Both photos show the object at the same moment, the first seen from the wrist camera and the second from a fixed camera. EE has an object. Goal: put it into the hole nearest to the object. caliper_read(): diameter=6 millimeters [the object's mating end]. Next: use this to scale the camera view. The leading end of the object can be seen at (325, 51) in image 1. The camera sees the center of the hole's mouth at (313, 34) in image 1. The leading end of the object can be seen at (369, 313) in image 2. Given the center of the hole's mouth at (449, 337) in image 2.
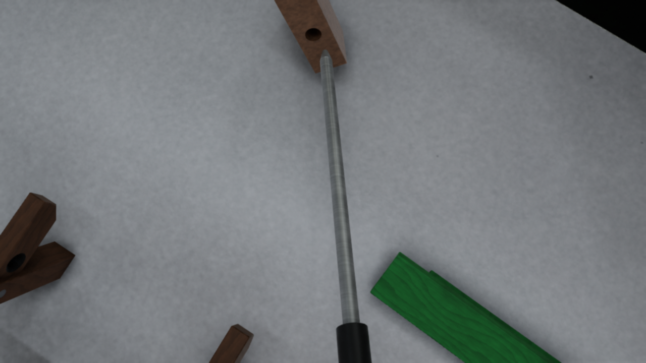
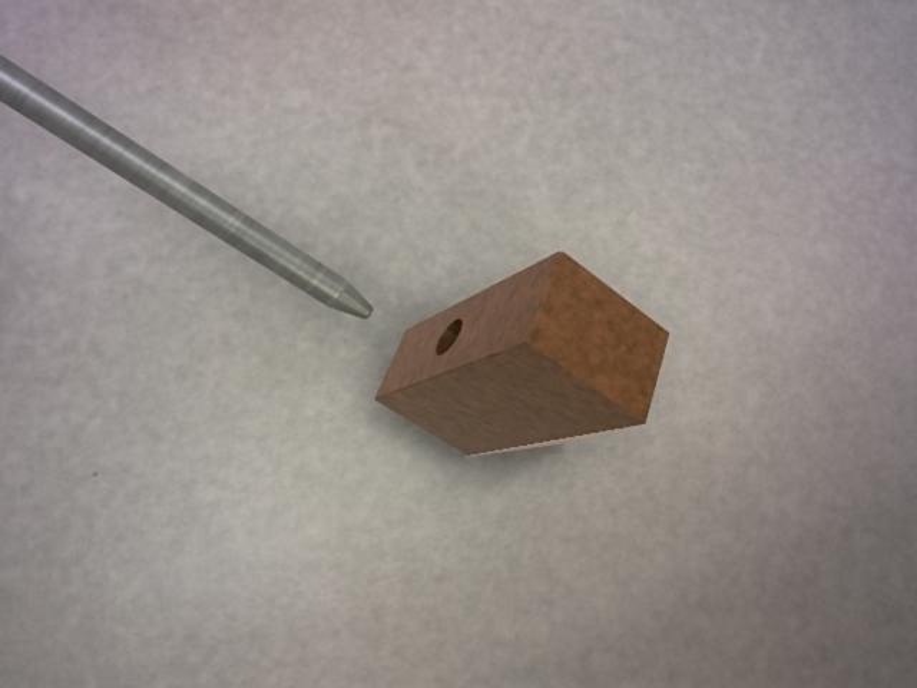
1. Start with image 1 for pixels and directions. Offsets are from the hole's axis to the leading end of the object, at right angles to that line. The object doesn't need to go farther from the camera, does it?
Yes, it does.
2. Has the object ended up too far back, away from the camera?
No
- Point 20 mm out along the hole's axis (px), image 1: (315, 61)
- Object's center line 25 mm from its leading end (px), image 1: (328, 88)
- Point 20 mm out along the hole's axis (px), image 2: (365, 282)
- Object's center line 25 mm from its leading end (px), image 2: (250, 237)
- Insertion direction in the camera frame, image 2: [0.78, 0.51, 0.36]
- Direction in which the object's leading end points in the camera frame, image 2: [0.78, 0.51, 0.36]
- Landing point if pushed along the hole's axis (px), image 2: (442, 360)
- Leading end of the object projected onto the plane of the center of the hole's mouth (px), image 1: (322, 28)
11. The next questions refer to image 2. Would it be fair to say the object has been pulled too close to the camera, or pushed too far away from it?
pulled
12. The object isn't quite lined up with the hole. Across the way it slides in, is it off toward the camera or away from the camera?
toward
